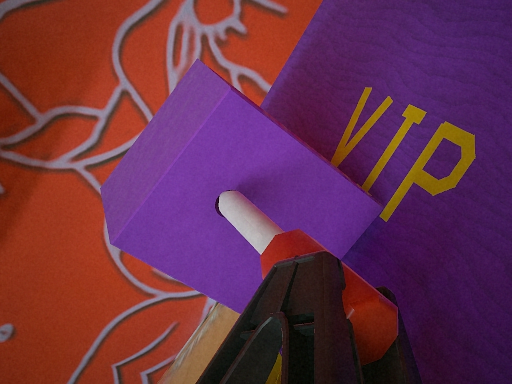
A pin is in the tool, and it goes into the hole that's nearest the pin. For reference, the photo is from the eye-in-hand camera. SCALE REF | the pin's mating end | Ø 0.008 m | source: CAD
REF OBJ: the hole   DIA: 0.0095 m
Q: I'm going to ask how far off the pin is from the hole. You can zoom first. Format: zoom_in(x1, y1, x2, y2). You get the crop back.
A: zoom_in(170, 120, 310, 260)
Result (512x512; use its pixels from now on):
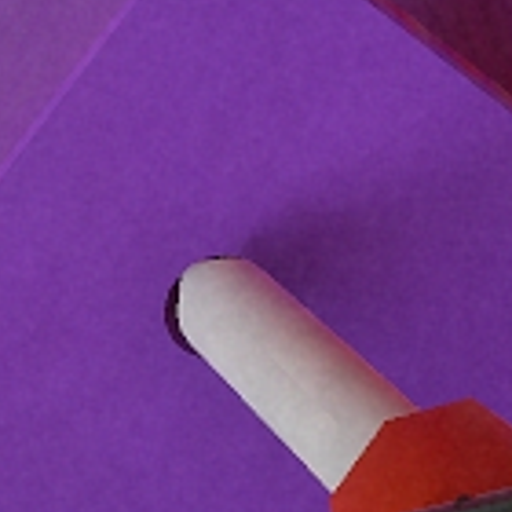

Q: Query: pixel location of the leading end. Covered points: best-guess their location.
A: (201, 282)

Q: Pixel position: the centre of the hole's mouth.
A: (219, 307)

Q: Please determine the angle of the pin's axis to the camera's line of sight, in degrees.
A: 27°

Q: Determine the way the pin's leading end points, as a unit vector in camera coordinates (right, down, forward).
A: [-0.37, -0.31, 0.87]

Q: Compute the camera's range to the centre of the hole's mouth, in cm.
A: 17.9 cm

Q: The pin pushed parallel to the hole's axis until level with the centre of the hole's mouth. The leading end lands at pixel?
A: (185, 258)

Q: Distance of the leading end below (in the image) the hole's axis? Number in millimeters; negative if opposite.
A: -5

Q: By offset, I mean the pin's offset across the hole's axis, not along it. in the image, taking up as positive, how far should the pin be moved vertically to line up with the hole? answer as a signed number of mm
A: -5 mm

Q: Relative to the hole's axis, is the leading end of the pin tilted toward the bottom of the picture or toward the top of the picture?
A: Down

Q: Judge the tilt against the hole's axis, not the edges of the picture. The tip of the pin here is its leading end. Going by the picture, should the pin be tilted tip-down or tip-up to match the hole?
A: tip-up

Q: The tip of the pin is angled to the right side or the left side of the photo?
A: It is angled to the left side.

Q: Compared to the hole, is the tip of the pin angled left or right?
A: Left.

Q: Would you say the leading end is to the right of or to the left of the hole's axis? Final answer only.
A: Left
